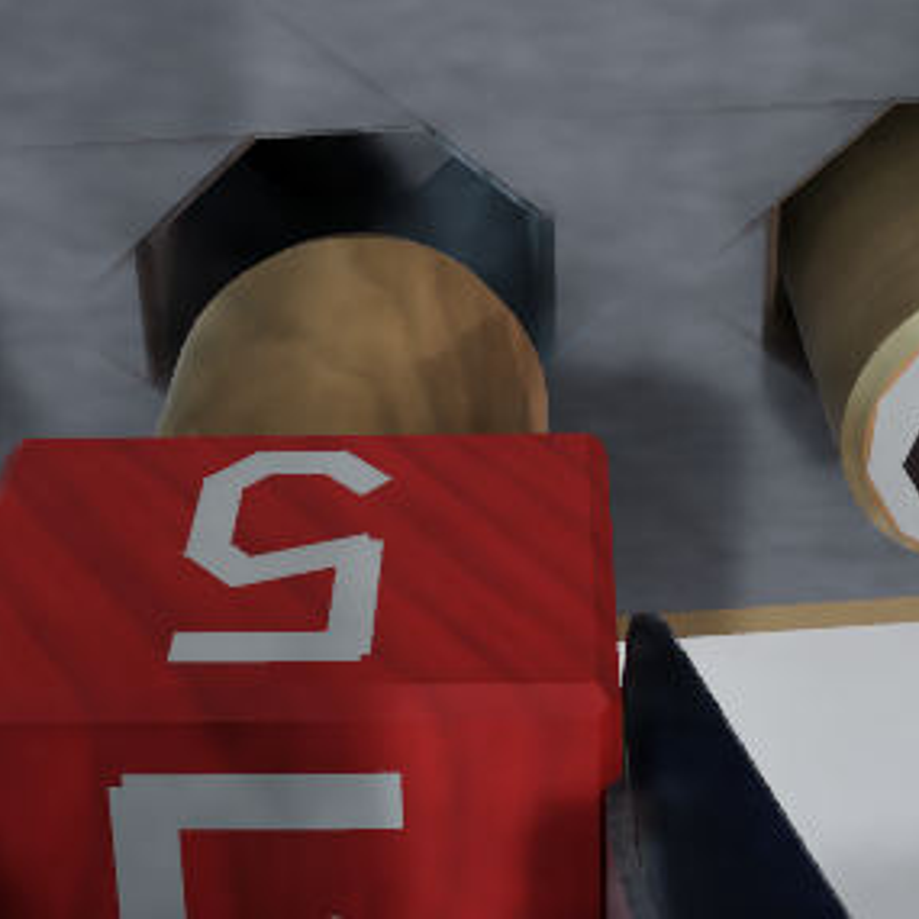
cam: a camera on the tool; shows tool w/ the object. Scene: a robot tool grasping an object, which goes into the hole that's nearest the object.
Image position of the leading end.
[364, 377]

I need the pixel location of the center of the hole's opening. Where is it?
[349, 305]

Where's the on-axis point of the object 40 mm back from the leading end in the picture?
[301, 811]

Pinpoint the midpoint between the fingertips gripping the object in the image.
[302, 720]

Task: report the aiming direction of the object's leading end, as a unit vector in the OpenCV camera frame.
[0.02, -0.30, 0.95]

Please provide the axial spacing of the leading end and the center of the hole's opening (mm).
11 mm

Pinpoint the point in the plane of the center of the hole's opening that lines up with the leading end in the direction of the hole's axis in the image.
[362, 280]

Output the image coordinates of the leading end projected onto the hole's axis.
[351, 403]

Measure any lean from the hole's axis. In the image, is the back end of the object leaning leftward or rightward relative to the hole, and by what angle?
Leftward, 5°

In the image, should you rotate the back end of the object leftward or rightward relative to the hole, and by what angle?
Rightward, 5°

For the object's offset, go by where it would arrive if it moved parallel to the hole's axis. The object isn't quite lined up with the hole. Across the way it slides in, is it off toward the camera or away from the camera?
toward

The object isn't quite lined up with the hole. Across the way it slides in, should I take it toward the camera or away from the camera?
away

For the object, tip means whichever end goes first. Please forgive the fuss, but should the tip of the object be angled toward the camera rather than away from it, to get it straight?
Yes

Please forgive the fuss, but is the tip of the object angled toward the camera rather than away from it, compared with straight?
No
